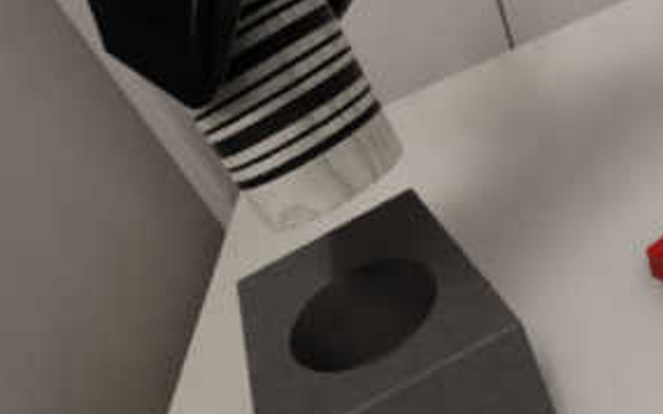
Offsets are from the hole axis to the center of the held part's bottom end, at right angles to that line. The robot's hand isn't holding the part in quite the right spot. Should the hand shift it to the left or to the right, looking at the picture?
It should shift it to the left.
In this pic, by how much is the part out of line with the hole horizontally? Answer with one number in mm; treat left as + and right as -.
-8 mm
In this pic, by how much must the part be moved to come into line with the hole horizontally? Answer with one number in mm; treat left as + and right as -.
+8 mm
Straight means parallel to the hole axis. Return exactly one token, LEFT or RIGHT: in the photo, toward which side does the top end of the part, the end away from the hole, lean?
LEFT
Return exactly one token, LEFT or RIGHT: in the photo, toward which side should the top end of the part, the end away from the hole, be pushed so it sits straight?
RIGHT
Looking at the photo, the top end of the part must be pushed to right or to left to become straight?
right
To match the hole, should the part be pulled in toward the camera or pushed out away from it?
Pulled in
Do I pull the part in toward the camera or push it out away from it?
Pull it in toward the camera, 5 mm.
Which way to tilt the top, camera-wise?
Toward the camera.
